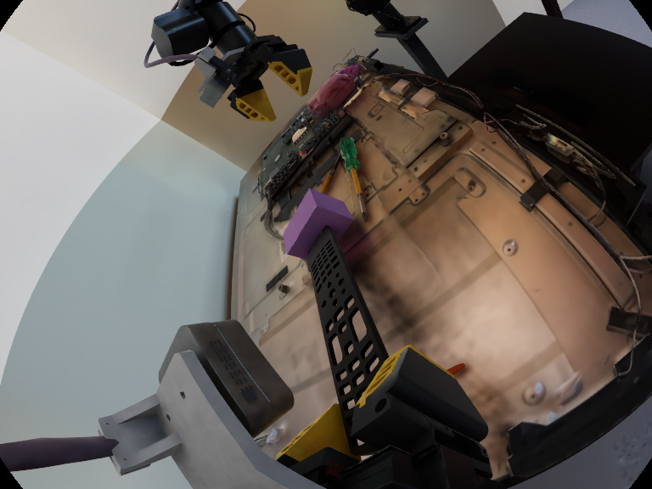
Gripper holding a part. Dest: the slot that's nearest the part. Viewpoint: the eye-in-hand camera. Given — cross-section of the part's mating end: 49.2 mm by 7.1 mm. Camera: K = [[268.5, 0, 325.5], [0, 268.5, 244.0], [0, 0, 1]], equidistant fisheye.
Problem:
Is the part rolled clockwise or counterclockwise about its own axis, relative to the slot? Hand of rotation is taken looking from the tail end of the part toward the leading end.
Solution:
Clockwise
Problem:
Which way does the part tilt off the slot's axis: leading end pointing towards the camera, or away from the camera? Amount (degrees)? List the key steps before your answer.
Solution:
Leading end at (318, 240)
50 mm back along its center line: (324, 260)
If it were straight, that would be at (328, 268)
The difference has a component of 7.6 px towards the camera
At about 0.61 px/mm, that's 7.6 / 0.61 = 12.5 mm
Its tail end leans asin(12.5 / 50) = 14° that way, so its leading end points away from the camera
Final answer: 14 degrees away
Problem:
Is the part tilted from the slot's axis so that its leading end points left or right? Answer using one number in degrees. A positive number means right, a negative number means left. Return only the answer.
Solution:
1
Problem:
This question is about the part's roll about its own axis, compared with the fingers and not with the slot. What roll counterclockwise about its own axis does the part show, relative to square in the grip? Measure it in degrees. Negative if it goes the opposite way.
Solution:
4
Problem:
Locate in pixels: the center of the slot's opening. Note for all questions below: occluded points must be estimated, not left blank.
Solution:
(318, 240)
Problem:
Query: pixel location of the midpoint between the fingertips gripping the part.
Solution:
(365, 388)
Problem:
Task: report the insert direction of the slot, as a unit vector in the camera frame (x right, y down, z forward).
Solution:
[-0.24, -0.63, 0.74]
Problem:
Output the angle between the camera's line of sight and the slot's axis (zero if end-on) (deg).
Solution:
41
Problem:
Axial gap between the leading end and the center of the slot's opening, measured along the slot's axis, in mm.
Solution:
2.3 mm
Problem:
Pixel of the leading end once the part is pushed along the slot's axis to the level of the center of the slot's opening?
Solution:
(318, 239)
